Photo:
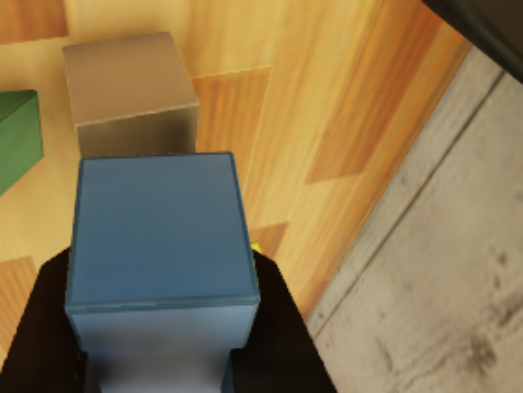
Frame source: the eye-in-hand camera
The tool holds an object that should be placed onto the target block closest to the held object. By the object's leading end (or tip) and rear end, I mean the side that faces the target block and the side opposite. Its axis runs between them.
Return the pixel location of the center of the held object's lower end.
(159, 234)
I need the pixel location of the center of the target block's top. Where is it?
(141, 155)
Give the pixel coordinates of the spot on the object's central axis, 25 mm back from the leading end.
(164, 350)
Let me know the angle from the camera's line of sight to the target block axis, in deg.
52.8°
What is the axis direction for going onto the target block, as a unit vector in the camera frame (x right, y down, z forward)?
[-0.25, -0.71, 0.66]
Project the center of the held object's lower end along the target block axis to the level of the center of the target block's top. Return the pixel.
(141, 165)
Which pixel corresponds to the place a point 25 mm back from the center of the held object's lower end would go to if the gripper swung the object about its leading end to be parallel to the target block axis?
(189, 347)
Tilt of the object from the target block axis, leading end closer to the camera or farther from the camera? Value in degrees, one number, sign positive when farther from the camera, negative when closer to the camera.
2.1
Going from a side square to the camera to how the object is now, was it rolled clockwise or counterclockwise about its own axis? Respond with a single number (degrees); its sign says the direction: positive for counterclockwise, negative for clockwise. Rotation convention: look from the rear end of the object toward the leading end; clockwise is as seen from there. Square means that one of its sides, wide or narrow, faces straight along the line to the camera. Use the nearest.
-0.3
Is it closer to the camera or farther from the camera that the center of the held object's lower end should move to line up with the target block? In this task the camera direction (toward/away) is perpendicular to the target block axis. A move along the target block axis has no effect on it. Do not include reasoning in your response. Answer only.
Closer
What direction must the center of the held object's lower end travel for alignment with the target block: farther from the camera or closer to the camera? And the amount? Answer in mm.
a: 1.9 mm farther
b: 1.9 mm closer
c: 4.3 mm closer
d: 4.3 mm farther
c
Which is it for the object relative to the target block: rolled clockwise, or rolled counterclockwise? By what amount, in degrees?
Counterclockwise, 0.5°
